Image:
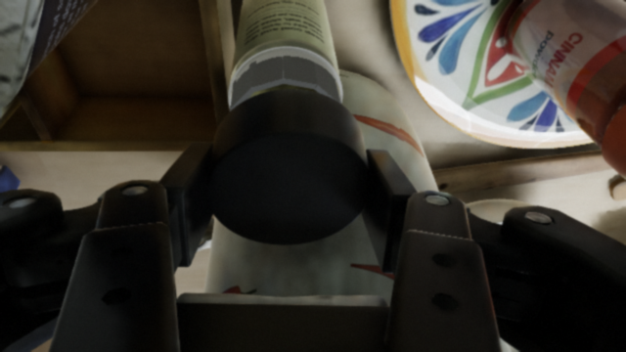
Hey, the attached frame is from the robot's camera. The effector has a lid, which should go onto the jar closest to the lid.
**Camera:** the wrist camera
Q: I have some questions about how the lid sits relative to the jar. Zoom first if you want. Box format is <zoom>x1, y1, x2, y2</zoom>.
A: <zoom>200, 10, 430, 240</zoom>
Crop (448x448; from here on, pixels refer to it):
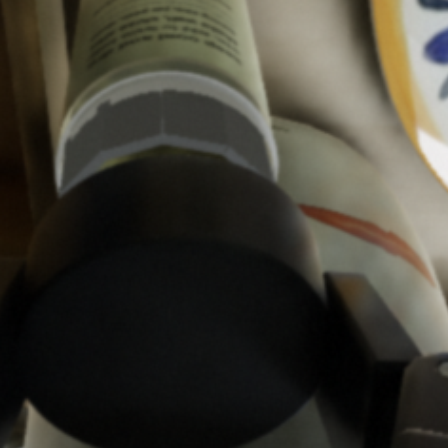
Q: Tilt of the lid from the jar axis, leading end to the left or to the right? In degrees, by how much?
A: 0°
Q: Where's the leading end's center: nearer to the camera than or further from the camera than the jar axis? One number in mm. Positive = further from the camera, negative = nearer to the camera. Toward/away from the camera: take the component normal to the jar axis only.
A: -4.3
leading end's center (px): (173, 280)
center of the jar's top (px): (171, 238)
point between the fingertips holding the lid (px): (176, 318)
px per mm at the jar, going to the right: 5.3
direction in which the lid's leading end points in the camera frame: [-0.06, -0.70, 0.71]
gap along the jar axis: 16.9 mm
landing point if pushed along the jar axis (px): (171, 219)
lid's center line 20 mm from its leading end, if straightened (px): (176, 367)
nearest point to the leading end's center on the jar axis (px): (172, 298)
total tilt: 0°
